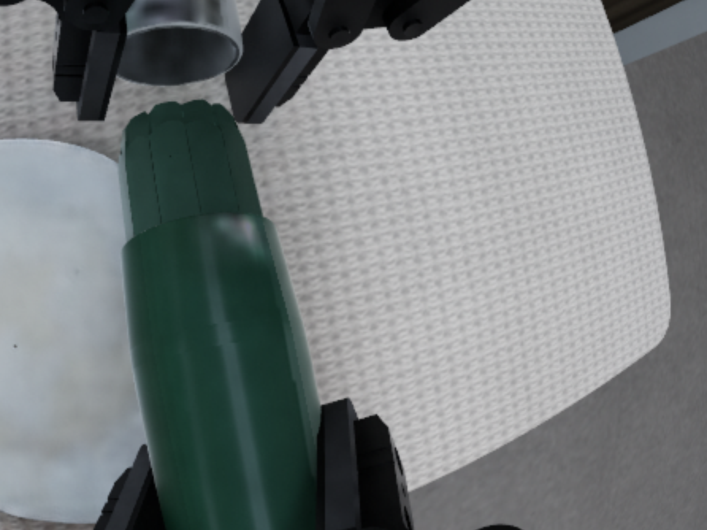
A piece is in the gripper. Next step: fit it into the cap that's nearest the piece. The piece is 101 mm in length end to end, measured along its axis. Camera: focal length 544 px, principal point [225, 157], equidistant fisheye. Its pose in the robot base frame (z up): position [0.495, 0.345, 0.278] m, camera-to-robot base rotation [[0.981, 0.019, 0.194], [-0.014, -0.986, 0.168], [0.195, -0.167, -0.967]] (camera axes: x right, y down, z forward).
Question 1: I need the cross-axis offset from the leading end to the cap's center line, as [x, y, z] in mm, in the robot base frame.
[-0.3, 0.0, 0.1]

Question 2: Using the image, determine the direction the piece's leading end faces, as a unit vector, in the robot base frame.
[-0.11, 0.93, -0.35]

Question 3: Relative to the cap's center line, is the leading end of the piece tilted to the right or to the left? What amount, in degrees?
left, 5°

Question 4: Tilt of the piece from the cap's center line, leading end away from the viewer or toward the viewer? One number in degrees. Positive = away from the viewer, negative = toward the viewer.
13

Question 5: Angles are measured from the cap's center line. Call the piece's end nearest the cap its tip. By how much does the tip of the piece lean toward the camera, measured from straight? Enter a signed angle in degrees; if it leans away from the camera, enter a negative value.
-13°

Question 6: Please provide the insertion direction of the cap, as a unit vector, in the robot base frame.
[-0.06, 0.99, -0.12]

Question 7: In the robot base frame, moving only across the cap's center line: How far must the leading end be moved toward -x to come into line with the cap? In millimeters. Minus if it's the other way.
0

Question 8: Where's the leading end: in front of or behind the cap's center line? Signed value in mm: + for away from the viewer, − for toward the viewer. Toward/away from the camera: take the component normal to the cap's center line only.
0

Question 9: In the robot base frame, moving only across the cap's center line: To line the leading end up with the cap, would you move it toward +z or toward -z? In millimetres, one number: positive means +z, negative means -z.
0
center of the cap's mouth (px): [172, 58]
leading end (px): [178, 131]
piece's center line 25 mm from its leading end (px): [194, 220]
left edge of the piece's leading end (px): [120, 140]
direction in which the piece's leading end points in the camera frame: [-0.19, -0.86, 0.47]
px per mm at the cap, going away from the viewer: 1.6
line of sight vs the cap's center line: 64°
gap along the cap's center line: 21 mm
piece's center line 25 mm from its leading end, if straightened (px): [186, 227]
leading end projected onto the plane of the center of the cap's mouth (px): [173, 58]
